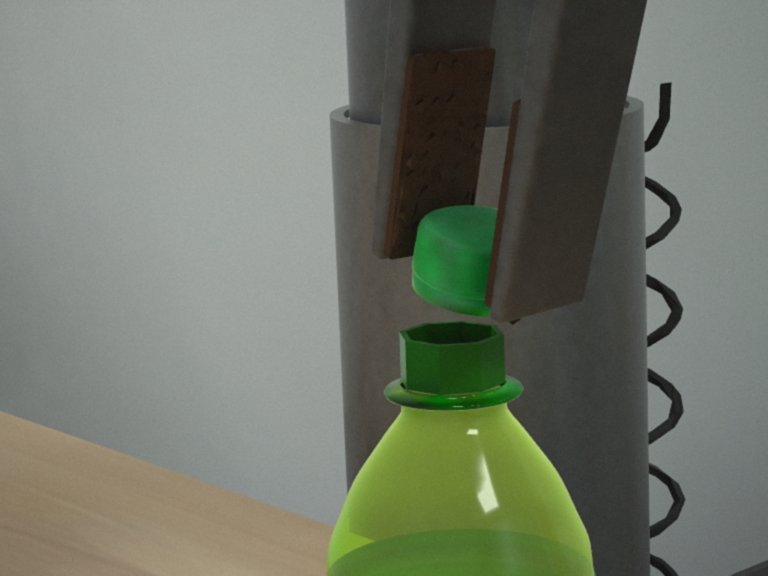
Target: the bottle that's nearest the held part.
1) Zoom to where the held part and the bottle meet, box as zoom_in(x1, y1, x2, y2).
zoom_in(350, 160, 610, 420)
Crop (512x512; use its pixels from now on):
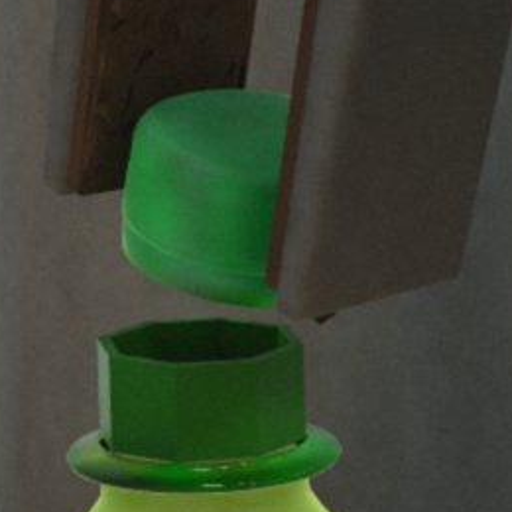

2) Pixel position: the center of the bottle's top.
(199, 340)

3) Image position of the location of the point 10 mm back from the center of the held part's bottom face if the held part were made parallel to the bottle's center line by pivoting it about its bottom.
(244, 170)

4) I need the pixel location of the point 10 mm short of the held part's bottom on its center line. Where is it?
(257, 175)

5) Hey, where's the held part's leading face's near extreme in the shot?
(245, 307)

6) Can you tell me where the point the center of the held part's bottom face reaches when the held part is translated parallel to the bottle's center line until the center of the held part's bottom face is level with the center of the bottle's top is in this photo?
(249, 349)

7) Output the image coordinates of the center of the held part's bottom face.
(246, 255)

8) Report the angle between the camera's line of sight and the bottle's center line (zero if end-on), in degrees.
76

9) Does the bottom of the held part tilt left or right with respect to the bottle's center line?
Left

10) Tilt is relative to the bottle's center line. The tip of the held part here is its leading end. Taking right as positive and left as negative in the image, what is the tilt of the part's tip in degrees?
-9°

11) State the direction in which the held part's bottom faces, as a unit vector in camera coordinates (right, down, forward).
[-0.11, 0.91, 0.40]

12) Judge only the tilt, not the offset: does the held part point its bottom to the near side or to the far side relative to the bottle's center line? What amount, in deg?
11° to the far side

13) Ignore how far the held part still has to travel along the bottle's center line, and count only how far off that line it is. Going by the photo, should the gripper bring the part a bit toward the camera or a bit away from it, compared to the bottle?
A bit away from the camera, 5.2 mm.

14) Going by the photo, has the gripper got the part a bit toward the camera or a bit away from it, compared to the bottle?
A bit toward the camera, 5.2 mm.
